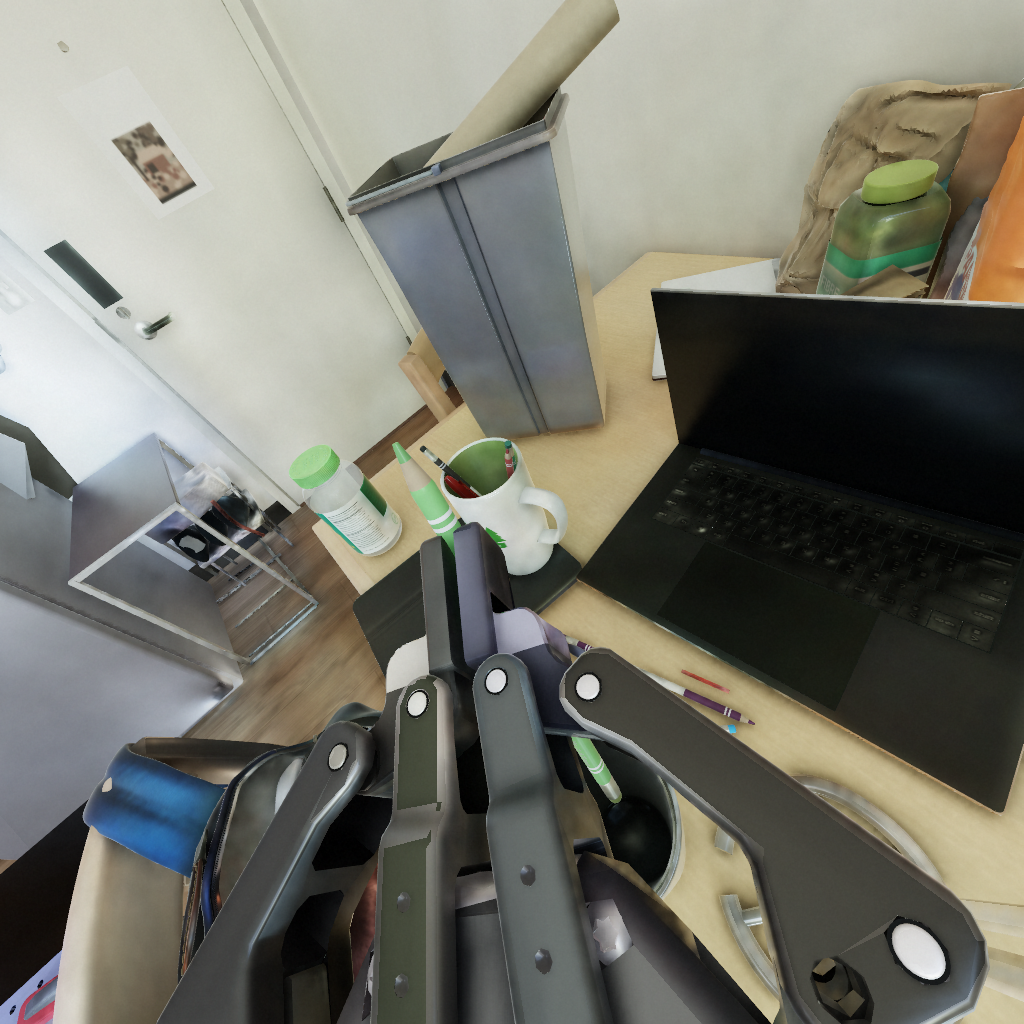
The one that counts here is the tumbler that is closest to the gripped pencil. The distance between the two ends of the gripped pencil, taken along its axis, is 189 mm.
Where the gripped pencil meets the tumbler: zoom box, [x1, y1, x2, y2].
[440, 580, 800, 940]
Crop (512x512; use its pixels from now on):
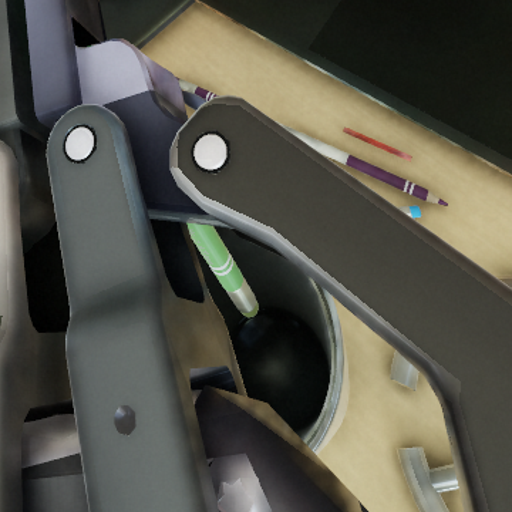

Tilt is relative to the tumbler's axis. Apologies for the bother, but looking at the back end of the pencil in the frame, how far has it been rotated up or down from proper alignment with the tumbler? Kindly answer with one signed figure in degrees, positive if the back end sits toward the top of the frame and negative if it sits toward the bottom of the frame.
+15.6°

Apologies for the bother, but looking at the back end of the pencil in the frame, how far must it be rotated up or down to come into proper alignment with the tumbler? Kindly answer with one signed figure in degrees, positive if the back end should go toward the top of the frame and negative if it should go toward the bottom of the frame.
-15.6°

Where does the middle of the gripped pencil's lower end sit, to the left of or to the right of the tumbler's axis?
right

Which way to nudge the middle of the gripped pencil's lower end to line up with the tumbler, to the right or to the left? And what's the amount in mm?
left, 13.2 mm

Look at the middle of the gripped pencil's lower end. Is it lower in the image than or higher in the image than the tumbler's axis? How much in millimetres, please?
higher, 4.3 mm

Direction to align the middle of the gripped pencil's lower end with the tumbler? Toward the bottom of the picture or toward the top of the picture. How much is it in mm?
down, 4.3 mm

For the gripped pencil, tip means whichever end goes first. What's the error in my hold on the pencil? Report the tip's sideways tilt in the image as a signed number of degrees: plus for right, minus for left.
5.5°

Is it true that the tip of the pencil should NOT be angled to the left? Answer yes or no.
no
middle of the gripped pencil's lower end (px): (249, 308)
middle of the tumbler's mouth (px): (214, 328)
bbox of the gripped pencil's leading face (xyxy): [240, 297, 259, 318]
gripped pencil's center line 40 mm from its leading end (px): (210, 245)
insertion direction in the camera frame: [0.32, 0.61, 0.72]
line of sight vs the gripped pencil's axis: 26.1°
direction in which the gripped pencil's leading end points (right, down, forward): [0.40, 0.77, 0.50]
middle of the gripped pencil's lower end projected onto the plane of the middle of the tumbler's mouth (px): (252, 310)
